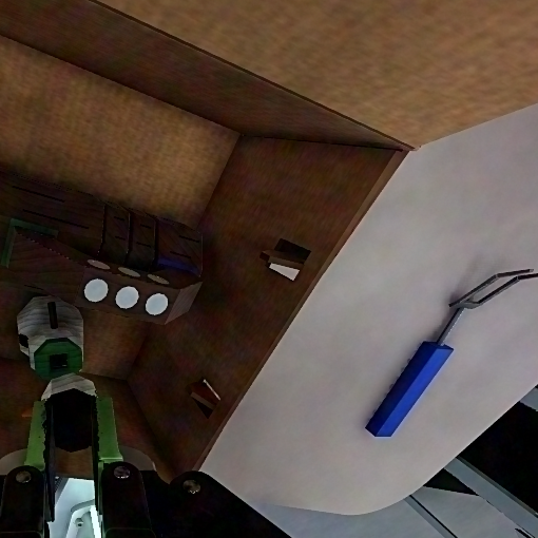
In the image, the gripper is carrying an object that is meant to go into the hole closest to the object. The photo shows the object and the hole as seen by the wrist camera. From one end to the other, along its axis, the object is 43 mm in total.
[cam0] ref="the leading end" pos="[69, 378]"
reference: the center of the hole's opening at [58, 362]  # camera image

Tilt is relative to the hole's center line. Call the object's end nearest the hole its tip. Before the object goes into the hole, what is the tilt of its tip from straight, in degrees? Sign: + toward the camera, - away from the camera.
-6.0°
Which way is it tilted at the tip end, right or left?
right
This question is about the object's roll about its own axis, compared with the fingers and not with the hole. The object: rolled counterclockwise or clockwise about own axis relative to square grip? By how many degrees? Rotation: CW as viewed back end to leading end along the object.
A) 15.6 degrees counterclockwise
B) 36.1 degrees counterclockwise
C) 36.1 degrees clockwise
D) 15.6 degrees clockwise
A
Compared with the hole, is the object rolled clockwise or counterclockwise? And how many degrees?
Counterclockwise, 15.7 degrees
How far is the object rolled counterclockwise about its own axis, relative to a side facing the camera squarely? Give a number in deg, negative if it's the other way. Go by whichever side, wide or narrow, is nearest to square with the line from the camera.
+14.7
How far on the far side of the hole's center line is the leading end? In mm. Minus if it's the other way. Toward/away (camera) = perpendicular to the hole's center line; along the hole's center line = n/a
+0.7
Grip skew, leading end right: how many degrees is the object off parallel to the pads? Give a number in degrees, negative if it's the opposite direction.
-1.6
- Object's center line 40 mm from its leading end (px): [72, 430]
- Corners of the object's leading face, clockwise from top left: [60, 374], [73, 371], [77, 382], [64, 386]
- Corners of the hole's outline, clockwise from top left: [48, 355], [68, 353], [68, 369], [49, 372]
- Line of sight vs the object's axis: 30.9 degrees
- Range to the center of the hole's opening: 20.6 cm
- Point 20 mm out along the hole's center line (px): [64, 385]
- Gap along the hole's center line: 14.6 mm
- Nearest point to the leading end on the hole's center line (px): [63, 379]
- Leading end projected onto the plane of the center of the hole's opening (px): [64, 362]
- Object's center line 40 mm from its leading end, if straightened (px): [85, 435]
